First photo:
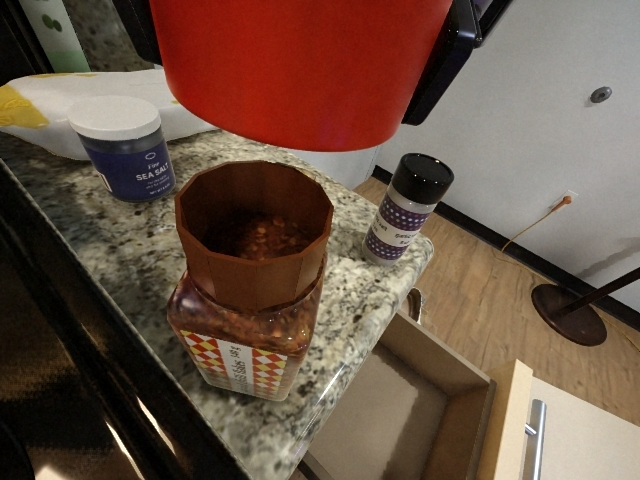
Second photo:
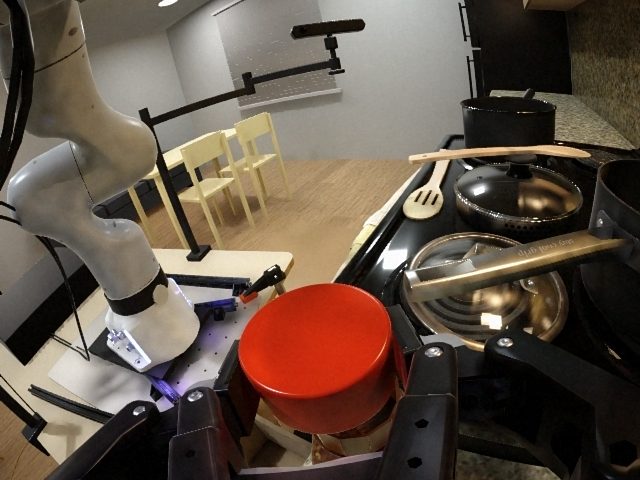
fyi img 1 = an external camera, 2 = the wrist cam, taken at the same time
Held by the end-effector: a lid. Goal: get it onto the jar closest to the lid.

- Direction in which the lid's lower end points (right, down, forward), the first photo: [-0.20, 0.66, 0.73]
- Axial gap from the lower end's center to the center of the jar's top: 30.1 mm
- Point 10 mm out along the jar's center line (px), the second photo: (348, 384)
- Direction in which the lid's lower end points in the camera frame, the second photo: [0.22, 0.83, 0.51]

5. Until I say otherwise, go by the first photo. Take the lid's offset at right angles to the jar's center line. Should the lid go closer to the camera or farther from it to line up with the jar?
Closer

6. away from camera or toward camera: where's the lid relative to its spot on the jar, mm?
away from camera, 6.3 mm
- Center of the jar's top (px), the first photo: (259, 202)
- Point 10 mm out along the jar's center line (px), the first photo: (259, 176)

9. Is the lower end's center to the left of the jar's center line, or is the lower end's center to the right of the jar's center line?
Right
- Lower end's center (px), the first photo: (291, 97)
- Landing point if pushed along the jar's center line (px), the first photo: (282, 192)
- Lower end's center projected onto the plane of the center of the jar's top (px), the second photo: (339, 409)
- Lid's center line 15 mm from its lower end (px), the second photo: (319, 354)
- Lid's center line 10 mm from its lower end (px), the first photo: (296, 49)
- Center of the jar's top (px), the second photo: (351, 394)
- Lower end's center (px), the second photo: (327, 376)

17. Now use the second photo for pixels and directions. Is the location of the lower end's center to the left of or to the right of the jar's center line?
Left

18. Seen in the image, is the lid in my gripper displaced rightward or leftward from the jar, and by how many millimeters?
Leftward, 7.3 mm
